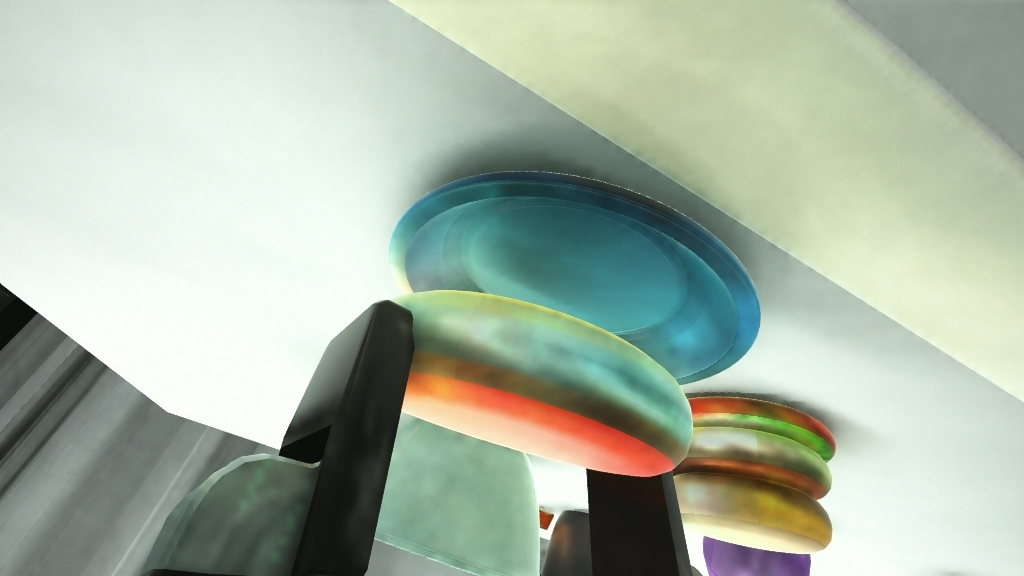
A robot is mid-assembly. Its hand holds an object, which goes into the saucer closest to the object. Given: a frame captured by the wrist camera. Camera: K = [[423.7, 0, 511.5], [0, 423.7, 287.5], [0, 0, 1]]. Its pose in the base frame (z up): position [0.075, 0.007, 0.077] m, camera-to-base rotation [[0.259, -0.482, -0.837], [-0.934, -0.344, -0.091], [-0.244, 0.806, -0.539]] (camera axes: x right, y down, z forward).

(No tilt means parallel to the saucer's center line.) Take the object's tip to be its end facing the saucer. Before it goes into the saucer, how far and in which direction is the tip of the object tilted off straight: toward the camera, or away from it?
8° toward the camera
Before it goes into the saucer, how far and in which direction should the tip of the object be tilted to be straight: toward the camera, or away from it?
8° away from the camera
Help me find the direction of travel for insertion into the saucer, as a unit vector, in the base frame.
[0.00, 0.00, -1.00]
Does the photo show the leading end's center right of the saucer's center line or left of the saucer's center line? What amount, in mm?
5.4 mm left
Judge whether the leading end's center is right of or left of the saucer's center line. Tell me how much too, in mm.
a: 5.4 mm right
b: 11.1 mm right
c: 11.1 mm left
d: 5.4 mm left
d
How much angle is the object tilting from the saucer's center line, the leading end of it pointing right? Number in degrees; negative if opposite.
1
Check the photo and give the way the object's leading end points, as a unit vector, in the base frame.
[0.14, 0.01, -0.99]
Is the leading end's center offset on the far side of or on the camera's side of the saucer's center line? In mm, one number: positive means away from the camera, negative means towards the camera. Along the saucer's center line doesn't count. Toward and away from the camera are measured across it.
-11.1
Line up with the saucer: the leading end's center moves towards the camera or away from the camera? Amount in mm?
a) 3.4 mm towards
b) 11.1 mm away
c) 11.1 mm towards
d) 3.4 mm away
b
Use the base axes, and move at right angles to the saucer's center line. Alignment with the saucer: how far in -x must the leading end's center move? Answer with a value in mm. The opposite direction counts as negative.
9.6
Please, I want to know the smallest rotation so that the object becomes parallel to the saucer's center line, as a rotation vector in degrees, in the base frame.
[-1, 8, 0]
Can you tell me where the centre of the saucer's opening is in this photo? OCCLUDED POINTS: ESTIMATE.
(562, 314)
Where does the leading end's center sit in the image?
(531, 353)
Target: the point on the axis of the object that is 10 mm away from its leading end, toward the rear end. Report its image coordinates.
(520, 395)
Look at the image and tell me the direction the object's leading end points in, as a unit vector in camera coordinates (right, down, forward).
[0.27, -0.87, 0.41]
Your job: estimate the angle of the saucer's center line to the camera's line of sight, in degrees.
59
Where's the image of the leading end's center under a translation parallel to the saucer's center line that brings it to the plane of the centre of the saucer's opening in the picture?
(547, 288)
